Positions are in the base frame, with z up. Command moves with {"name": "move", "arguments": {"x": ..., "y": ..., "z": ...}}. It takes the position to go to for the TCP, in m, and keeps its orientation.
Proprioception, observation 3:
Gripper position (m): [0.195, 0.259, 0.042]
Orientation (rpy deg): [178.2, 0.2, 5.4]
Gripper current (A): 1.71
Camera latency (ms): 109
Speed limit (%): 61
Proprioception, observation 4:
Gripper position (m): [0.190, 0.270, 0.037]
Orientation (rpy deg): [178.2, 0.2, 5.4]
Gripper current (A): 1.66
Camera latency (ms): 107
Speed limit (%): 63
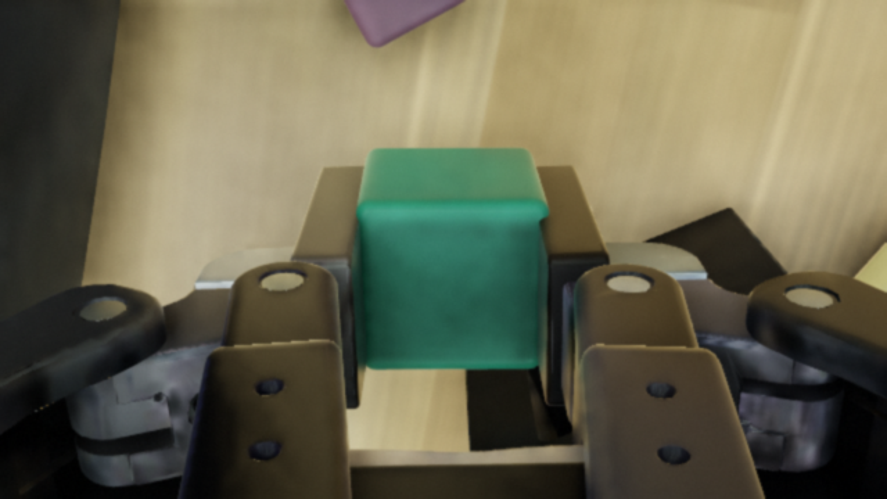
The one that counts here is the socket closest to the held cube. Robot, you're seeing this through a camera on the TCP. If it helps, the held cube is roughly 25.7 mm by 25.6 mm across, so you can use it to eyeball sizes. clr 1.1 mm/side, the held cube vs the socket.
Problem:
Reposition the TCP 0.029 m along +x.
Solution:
{"name": "move", "arguments": {"x": 0.219, "y": 0.270, "z": 0.037}}
